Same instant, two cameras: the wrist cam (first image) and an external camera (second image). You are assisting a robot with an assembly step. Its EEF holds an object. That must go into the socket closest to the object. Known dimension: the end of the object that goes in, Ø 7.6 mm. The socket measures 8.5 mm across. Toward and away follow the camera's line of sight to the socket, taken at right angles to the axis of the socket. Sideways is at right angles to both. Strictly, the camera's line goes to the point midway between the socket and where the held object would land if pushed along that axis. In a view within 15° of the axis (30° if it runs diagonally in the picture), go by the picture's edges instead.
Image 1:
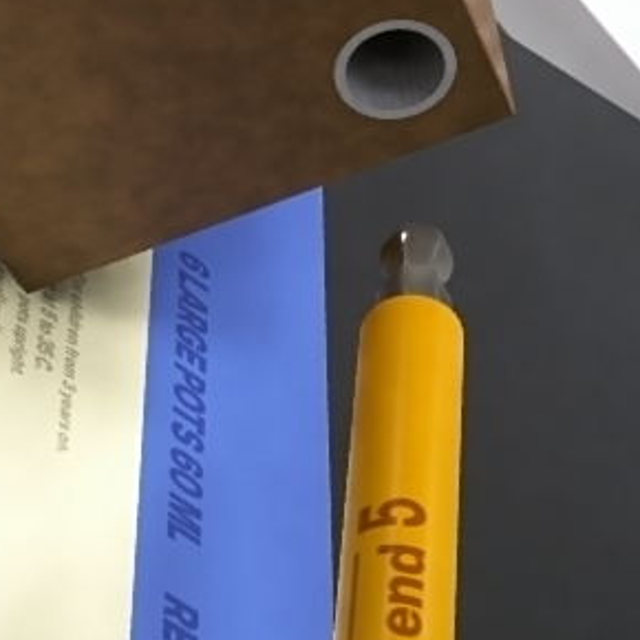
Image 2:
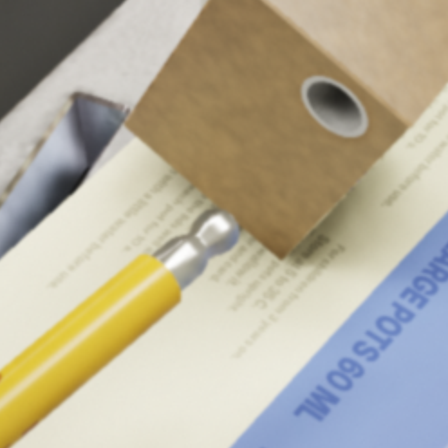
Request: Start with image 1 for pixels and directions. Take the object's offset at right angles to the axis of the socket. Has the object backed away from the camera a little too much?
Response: No

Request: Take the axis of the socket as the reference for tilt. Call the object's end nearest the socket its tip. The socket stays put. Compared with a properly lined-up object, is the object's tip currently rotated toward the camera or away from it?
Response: The tip is rotated 7° away from the camera.

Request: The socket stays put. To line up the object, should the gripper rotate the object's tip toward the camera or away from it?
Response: Rotate the tip 7° toward the camera.

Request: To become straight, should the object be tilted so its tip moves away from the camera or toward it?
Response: It should be tilted so its tip moves toward the camera.

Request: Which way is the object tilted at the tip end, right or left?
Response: Right

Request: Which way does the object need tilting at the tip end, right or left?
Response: Left

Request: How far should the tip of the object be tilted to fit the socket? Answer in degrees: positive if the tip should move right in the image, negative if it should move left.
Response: -7°
